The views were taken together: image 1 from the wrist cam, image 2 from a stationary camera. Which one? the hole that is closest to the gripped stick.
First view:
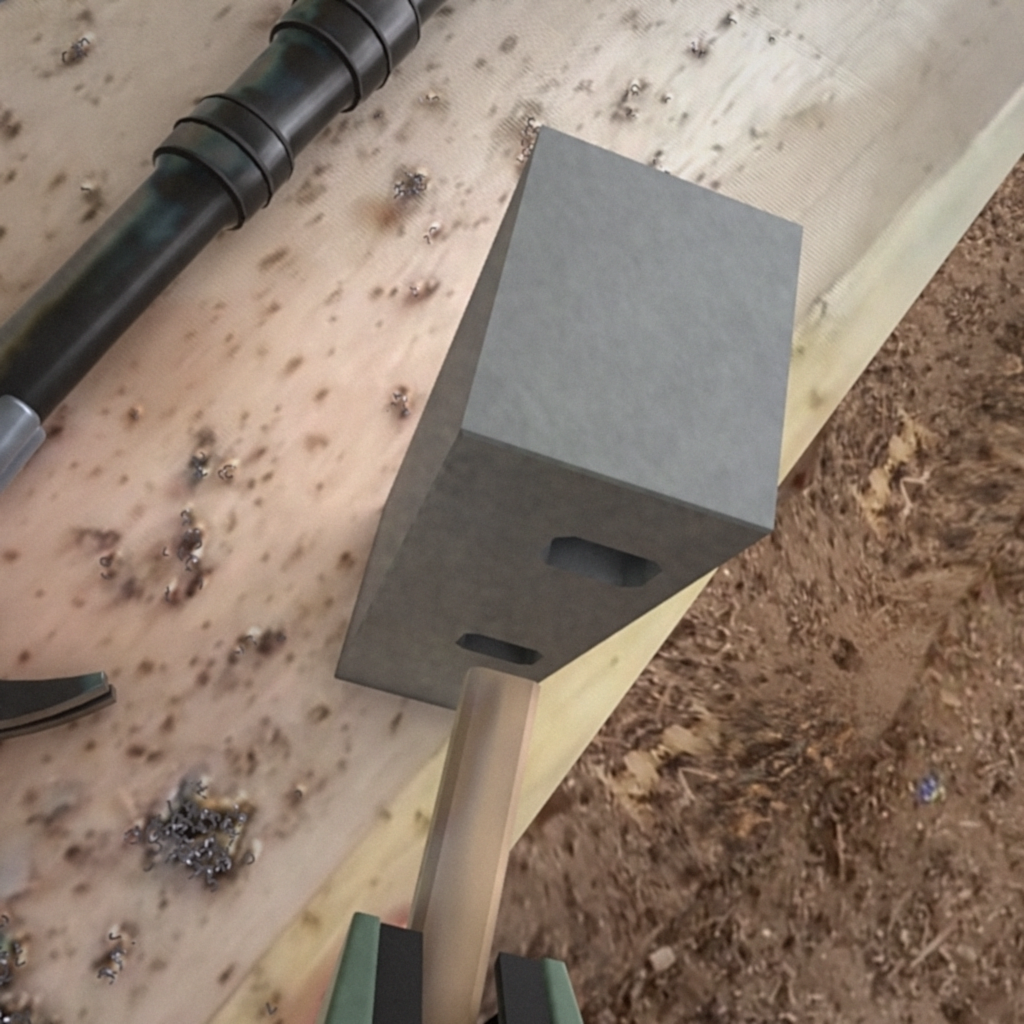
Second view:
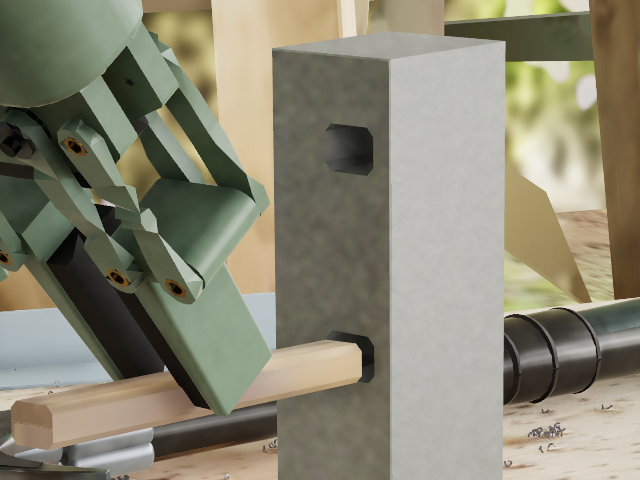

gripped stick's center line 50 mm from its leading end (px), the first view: (447, 940)
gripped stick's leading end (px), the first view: (502, 681)
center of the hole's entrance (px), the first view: (499, 649)
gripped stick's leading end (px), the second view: (341, 361)
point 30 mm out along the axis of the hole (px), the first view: (467, 794)
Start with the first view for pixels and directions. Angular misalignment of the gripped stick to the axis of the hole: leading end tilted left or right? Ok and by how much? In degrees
left, 0.2°
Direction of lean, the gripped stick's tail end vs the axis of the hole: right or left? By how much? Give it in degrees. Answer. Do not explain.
right, 0.2°
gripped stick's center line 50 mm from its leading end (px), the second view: (218, 386)
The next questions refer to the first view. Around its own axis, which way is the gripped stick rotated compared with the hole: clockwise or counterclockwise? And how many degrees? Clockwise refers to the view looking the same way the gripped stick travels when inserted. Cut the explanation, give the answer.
counterclockwise, 3.3°
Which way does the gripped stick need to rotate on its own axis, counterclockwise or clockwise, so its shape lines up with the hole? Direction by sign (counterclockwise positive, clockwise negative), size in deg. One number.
-3.3
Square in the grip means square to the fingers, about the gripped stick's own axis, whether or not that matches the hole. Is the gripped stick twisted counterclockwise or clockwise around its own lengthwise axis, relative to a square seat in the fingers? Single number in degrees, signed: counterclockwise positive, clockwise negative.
2.9
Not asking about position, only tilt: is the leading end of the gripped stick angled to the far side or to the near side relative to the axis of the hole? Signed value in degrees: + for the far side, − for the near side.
3.5
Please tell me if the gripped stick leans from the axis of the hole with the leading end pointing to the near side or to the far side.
far side
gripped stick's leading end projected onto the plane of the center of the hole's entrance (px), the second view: (355, 356)
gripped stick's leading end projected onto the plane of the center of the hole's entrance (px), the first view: (508, 651)
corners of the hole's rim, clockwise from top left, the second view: (326, 328), (374, 338), (374, 384), (326, 374)
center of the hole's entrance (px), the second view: (350, 356)
